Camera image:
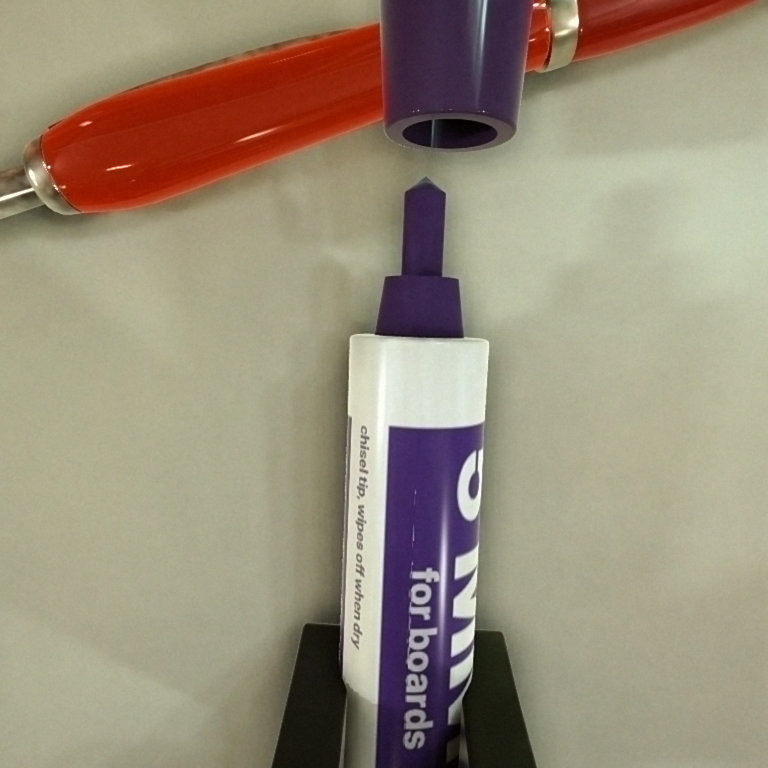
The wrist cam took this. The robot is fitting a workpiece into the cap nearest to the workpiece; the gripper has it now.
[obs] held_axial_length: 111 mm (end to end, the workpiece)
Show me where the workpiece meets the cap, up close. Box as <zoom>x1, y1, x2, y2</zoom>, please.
<zoom>260, 50, 670, 460</zoom>
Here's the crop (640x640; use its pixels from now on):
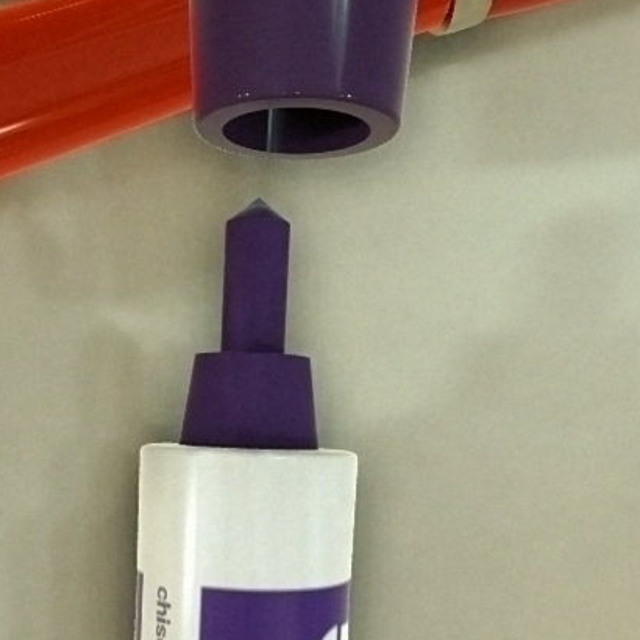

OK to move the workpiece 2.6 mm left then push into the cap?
Not yet. That move goes the wrong way. Shift the workpiece 2.6 mm right. Then guide it straight in.
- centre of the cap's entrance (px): (295, 132)
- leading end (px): (259, 197)
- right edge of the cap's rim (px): (371, 133)
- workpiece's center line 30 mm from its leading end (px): (242, 585)
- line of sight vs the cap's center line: 73 degrees
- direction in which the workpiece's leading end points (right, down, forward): [0.04, -0.99, -0.11]
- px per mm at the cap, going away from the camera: 4.2
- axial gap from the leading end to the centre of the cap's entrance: 4.9 mm
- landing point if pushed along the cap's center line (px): (261, 130)
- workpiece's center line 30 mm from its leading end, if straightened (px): (242, 585)
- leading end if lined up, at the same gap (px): (292, 199)
